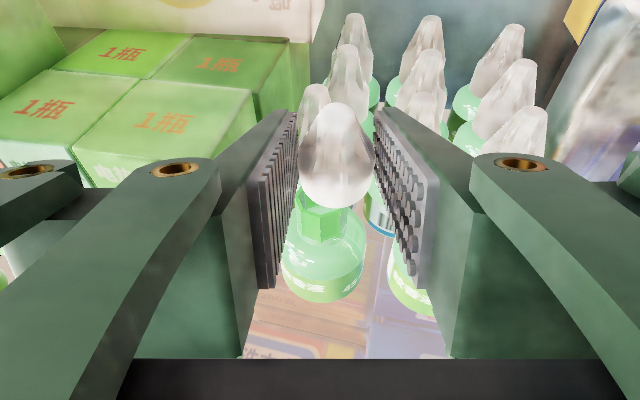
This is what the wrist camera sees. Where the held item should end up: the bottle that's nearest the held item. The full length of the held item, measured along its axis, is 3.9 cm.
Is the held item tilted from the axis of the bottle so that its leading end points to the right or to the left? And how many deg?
right, 1°
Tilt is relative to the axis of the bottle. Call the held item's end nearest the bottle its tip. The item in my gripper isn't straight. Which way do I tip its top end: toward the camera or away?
Away from the camera.
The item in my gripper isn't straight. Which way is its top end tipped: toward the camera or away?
Toward the camera.
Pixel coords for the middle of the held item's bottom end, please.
[335, 174]
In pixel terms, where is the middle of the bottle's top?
[321, 196]
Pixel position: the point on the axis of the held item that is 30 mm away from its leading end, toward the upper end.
[336, 133]
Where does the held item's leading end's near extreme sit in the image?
[335, 208]
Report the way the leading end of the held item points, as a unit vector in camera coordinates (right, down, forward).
[0.04, 0.33, 0.94]
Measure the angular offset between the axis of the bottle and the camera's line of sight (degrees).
43°
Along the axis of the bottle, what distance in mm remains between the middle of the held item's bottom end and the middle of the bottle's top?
12 mm
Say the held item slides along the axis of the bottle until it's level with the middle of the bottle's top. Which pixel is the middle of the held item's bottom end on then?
[335, 195]
